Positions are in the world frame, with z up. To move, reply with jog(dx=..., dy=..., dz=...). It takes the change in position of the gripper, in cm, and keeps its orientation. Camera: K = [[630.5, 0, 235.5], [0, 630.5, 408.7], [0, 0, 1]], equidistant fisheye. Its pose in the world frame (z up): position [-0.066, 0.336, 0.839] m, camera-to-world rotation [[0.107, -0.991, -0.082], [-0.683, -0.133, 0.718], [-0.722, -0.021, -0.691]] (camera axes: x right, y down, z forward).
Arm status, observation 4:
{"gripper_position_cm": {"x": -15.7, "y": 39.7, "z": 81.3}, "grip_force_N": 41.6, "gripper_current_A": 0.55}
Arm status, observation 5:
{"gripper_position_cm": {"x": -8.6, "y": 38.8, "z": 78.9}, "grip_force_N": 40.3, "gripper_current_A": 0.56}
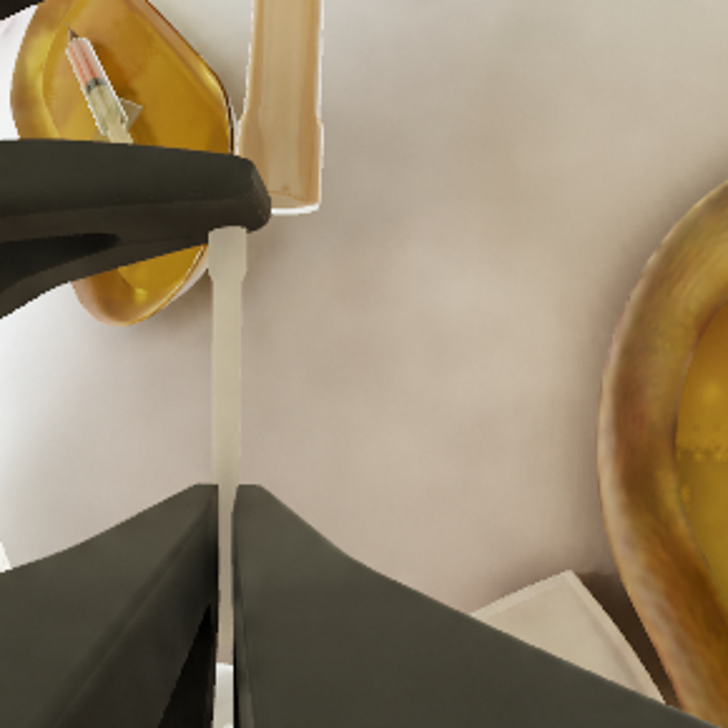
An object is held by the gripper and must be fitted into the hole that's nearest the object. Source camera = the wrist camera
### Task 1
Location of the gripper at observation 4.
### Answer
{"x": -15.7, "y": 39.7, "z": 81.3}

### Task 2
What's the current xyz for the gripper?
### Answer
{"x": -8.6, "y": 38.8, "z": 78.9}
